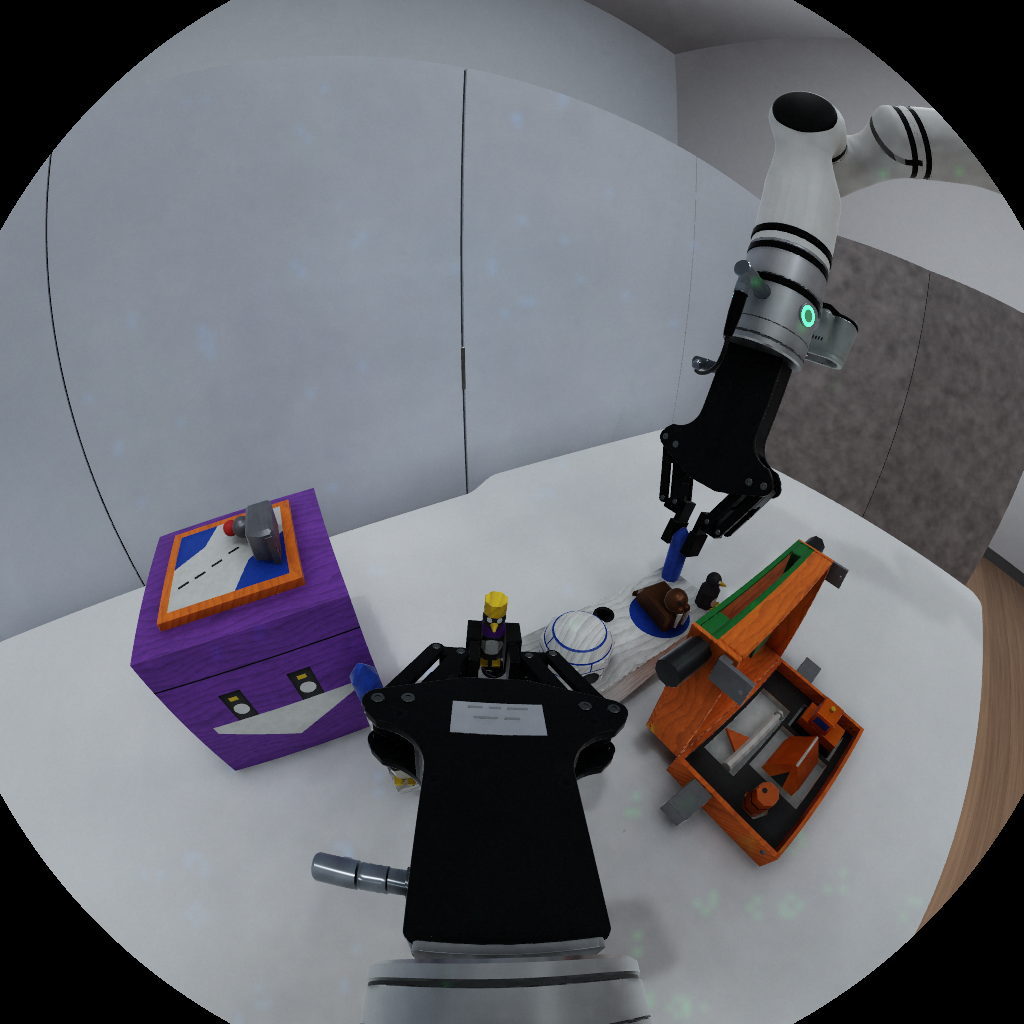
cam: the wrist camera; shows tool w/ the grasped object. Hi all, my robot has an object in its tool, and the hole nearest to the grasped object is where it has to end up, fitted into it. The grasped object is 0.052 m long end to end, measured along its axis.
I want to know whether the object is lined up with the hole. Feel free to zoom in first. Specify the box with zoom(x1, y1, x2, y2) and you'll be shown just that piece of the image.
zoom(430, 620, 530, 720)
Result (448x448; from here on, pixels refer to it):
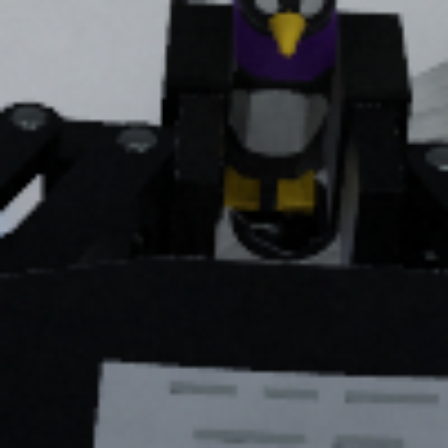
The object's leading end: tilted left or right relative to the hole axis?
Left
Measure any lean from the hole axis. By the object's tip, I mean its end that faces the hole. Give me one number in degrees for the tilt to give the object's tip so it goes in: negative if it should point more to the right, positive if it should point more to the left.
-6°
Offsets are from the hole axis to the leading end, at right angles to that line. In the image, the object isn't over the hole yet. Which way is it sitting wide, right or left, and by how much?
Left, 3.1 mm
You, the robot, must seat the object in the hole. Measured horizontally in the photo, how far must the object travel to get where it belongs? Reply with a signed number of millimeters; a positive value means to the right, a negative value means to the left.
+3.1 mm
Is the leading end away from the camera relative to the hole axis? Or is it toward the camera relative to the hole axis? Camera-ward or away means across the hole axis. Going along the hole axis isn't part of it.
Toward
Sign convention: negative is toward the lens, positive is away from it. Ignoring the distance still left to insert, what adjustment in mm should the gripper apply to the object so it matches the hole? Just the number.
5.5
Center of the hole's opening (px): (286, 216)
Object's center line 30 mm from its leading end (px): (280, 47)
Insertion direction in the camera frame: [-0.01, 0.84, 0.54]
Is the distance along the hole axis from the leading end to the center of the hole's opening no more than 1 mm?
No
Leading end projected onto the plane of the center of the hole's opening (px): (262, 253)
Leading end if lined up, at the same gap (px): (285, 175)
